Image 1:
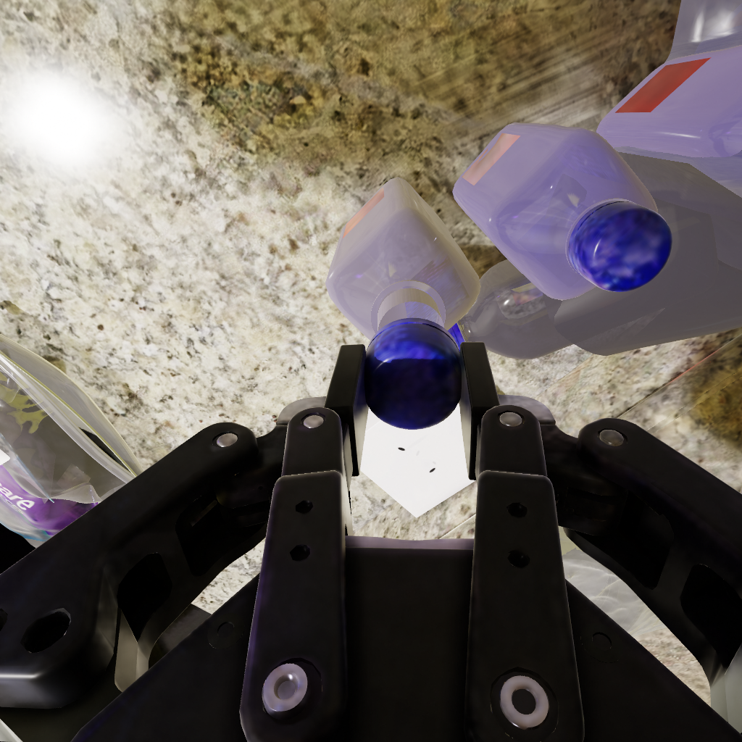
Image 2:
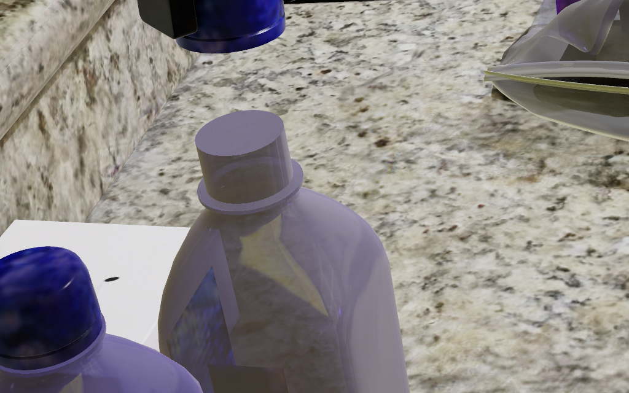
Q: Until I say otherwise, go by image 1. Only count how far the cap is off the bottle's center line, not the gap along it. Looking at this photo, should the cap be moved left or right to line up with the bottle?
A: It should be moved right.

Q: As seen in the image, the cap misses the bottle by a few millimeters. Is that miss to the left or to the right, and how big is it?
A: To the left, 1.2 mm

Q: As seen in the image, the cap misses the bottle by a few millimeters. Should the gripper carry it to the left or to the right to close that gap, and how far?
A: To the right, 1.2 mm

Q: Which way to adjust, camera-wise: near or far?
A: Far.

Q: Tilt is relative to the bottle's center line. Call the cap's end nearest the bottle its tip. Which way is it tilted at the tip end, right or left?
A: right

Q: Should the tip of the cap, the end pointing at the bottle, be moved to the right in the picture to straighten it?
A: No
